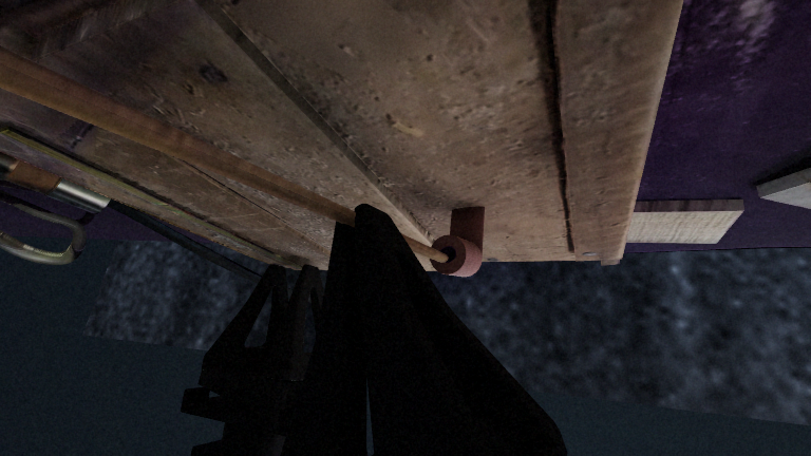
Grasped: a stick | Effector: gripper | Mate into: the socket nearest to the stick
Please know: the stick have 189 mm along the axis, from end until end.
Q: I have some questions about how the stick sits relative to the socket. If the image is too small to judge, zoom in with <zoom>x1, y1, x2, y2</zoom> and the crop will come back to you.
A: <zoom>360, 190, 470, 300</zoom>
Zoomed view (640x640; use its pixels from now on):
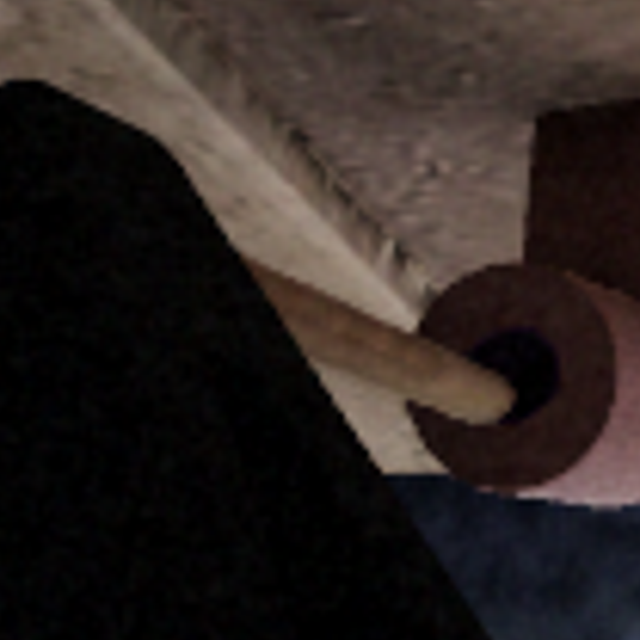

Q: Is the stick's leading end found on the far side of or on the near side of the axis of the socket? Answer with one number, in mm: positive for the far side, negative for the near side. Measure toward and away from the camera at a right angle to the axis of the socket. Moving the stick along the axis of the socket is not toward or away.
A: 0.8

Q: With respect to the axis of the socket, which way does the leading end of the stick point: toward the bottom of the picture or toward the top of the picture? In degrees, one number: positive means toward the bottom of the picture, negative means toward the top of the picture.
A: 4

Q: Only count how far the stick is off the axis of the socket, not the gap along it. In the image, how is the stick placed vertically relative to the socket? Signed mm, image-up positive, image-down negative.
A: -2.0 mm

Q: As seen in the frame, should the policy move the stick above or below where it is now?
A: Above

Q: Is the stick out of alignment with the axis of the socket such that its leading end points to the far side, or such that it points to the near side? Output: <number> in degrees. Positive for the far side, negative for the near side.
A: 1

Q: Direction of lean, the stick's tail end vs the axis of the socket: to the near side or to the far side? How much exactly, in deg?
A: near side, 1°
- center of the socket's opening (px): [508, 375]
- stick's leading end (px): [486, 399]
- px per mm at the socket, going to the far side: 13.1
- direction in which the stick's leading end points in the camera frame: [0.43, 0.22, 0.87]
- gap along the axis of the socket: 1.0 mm
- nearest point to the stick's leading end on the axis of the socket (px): [502, 374]
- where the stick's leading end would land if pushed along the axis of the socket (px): [492, 400]
